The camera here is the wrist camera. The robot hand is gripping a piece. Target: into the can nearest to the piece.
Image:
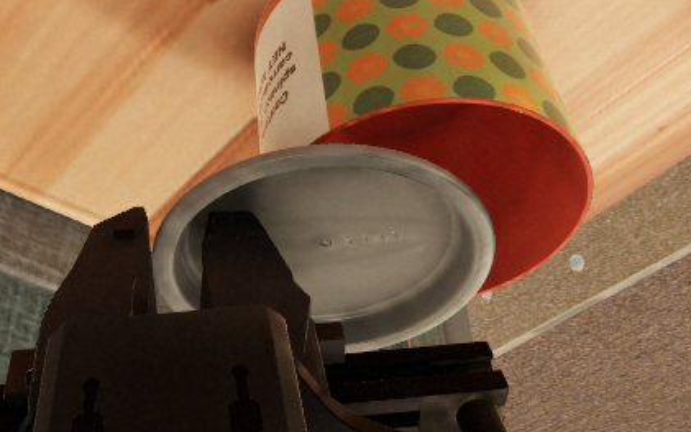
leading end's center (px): (319, 240)
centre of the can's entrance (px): (426, 216)
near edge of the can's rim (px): (414, 105)
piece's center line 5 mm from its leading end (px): (321, 261)
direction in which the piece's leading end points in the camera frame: [0.00, -0.68, 0.73]
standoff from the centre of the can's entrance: 1.0 mm
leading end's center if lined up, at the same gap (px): (427, 220)
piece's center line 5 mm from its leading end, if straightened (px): (321, 261)
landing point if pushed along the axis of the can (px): (318, 236)

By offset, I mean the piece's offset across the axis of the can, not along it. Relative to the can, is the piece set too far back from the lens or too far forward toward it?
Too far back from the lens, 1.4 mm.

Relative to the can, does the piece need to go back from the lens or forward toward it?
Forward toward the lens, 1.4 mm.

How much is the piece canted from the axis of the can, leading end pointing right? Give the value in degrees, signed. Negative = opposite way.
0
